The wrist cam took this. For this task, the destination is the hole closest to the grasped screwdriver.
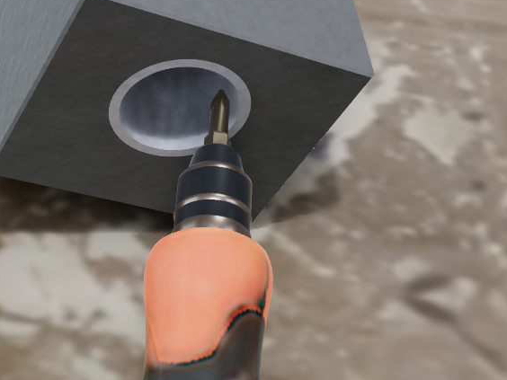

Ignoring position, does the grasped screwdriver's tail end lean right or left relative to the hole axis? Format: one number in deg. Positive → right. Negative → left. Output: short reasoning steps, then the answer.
Leading end at (221, 90)
30 mm back along its center line: (210, 251)
If it were straight, that would be at (247, 245)
The difference has a component of 37.8 px left
At about 7.09 px/mm, that's 37.8 / 7.09 = 5.3 mm
Its tail end leans asin(5.3 / 30) = 10° that way, so its leading end points right
Final answer: -10

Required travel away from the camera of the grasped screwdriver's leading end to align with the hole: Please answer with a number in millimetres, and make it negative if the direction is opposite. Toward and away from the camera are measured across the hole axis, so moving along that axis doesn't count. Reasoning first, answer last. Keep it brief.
Leading end at (221, 90), hole at (180, 110)
Gap along the axis ≈ 0.4 mm
Pushed straight in, it lands at (221, 88)
Its miss has a component of 14.7 px toward the camera
Scale that way ≈ 4.3 px/mm
Offset = 14.7 / 4.3 = 3.4 mm
Final answer: 3.4

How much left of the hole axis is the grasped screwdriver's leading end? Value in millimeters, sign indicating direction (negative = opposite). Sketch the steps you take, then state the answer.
Leading end at (221, 90), hole at (180, 110)
Gap along the axis ≈ 0.4 mm
Pushed straight in, it lands at (221, 88)
Its miss has a component of 43.5 px right
Scale that way ≈ 6.34 px/mm
Offset = 43.5 / 6.34 = 6.9 mm
Final answer: -6.9

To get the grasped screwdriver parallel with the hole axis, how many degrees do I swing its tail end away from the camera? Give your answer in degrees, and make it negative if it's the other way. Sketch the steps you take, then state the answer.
If it were straight, the grasped screwdriver would be seen about 47° from end-on
It's seen about 49° from end-on
Its tail end leans 49 - 47 = 2° away from the camera, so its leading end points toward the camera
Final answer: -2

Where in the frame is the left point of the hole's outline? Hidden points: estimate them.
(119, 119)
